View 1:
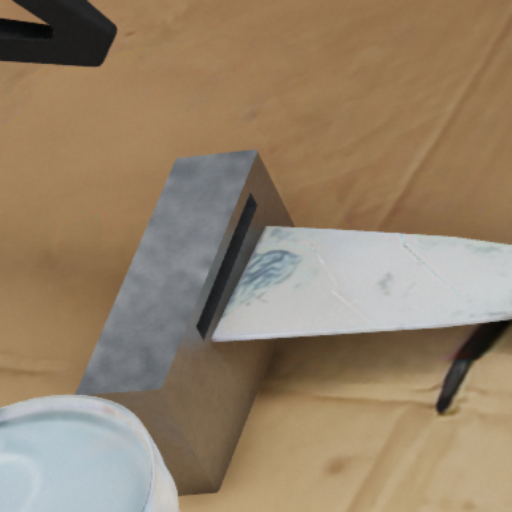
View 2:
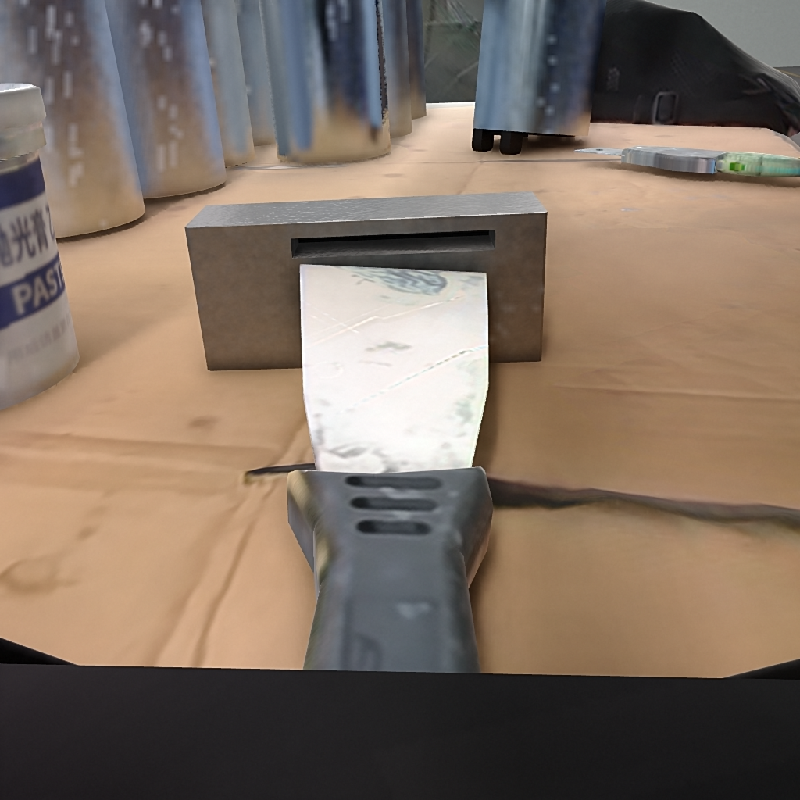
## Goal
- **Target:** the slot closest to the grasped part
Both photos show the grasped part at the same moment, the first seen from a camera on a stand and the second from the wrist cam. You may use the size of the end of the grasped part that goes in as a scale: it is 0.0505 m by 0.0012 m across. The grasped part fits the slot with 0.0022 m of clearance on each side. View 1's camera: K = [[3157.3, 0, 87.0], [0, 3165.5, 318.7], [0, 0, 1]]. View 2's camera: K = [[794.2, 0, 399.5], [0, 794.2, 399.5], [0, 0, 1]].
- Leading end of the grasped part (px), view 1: (239, 282)
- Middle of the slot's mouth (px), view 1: (227, 264)
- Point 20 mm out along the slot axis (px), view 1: (290, 259)
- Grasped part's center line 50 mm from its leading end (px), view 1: (405, 283)
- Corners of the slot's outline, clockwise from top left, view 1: (250, 191), (257, 205), (203, 340), (196, 327)
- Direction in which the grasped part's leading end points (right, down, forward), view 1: [-0.90, -0.01, 0.43]
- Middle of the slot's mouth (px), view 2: (393, 244)
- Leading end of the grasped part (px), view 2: (393, 270)
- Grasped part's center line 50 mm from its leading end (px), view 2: (392, 361)
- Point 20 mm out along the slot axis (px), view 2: (392, 265)
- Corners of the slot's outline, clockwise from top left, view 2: (290, 238), (495, 229), (495, 250), (292, 258)
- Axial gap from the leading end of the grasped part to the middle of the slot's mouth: 0.9 mm
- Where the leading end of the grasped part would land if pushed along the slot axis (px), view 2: (393, 269)
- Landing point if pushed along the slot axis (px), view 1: (236, 282)

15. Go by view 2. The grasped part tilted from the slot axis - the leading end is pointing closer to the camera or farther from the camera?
Closer

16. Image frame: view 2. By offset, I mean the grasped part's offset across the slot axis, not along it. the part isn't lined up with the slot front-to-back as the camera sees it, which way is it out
back, away from the camera

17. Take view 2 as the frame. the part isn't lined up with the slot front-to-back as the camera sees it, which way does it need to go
forward, toward the camera

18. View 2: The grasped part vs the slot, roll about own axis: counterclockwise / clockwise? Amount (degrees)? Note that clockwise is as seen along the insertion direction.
Clockwise, 5 degrees

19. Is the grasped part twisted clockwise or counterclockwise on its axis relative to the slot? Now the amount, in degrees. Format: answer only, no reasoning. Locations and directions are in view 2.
Clockwise, 5 degrees

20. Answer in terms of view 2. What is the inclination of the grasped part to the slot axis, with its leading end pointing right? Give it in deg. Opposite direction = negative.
0

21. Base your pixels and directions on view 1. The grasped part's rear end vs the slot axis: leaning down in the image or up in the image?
Down

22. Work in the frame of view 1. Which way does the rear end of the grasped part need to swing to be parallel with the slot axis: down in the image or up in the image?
Up

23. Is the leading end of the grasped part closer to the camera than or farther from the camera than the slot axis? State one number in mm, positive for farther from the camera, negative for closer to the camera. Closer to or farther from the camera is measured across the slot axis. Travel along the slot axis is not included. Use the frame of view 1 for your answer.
4.4

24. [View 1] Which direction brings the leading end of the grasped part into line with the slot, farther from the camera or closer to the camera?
Closer
